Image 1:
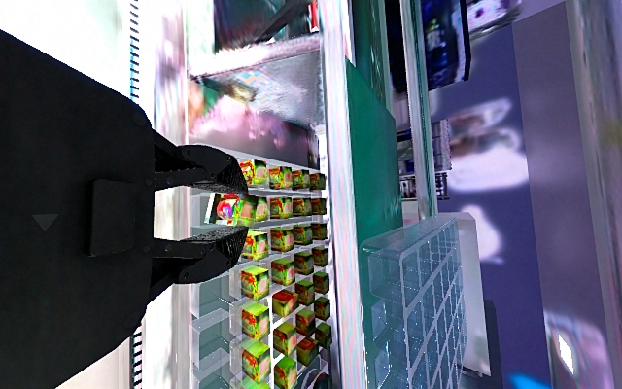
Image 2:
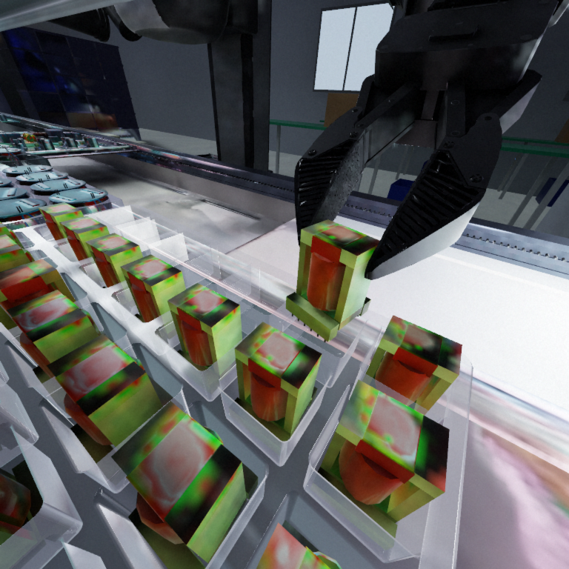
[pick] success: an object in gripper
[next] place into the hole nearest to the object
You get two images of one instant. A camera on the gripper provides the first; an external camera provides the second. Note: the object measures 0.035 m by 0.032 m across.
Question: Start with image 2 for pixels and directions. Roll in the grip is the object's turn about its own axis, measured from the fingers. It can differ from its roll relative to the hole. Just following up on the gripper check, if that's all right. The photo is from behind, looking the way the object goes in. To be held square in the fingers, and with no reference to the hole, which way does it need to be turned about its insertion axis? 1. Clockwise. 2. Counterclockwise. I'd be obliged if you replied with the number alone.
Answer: 2

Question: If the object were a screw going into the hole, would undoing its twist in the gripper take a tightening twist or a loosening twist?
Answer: It would take a loosening twist of 12 degrees.

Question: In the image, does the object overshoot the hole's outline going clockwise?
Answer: Yes.

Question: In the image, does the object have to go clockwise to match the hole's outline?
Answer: No.

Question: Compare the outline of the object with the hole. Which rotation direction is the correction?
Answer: Counterclockwise

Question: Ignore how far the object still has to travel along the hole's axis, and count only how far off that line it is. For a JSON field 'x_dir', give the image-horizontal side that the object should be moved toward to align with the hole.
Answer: right

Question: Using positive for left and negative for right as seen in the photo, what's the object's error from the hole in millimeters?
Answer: +0.9 mm

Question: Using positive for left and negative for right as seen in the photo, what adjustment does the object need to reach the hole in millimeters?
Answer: -0.9 mm
